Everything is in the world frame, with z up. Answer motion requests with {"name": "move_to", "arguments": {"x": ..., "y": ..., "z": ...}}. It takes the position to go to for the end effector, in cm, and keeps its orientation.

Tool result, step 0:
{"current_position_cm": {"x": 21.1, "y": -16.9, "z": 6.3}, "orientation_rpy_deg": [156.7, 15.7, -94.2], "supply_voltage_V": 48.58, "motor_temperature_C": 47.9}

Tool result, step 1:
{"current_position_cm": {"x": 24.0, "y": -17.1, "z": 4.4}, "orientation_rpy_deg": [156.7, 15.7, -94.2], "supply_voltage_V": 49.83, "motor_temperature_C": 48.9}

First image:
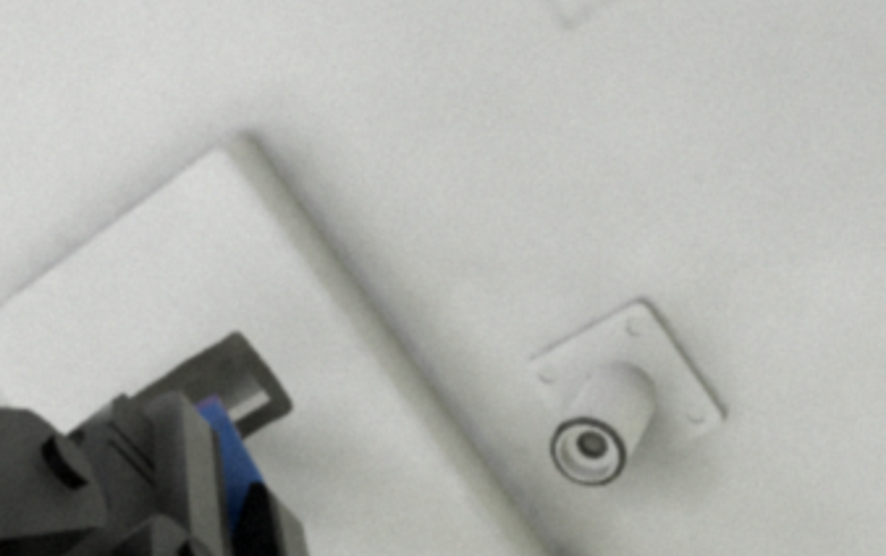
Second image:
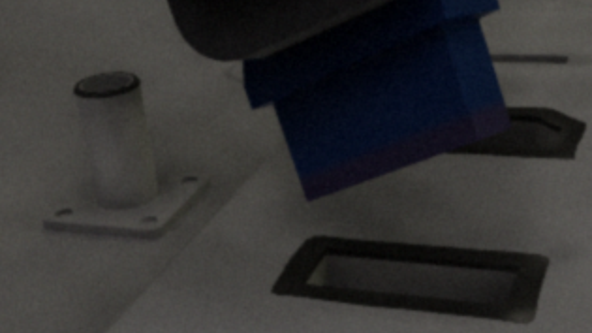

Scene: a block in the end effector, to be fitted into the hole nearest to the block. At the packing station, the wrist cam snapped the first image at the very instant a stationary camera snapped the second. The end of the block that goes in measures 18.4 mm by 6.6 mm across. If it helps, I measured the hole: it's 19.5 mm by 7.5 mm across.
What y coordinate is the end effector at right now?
-17.1 cm

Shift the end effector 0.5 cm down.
{"name": "move_to", "arguments": {"x": 24.0, "y": -17.1, "z": 3.9}}

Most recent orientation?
[156.7, 15.7, -94.2]

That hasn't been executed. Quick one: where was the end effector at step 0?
{"x": 21.1, "y": -16.9, "z": 6.3}

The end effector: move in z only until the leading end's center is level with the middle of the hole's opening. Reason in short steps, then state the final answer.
Now at {"x": 24.0, "y": -17.1, "z": 4.4}
Move by {"x": 0.0, "y": 0.0, "z": -1.1}
x: 24.0 + 0.0 = 24.0
y: -17.1 + 0.0 = -17.1
z: 4.4 - 1.1 = 3.3
Final answer: {"name": "move_to", "arguments": {"x": 24.0, "y": -17.1, "z": 3.3}}
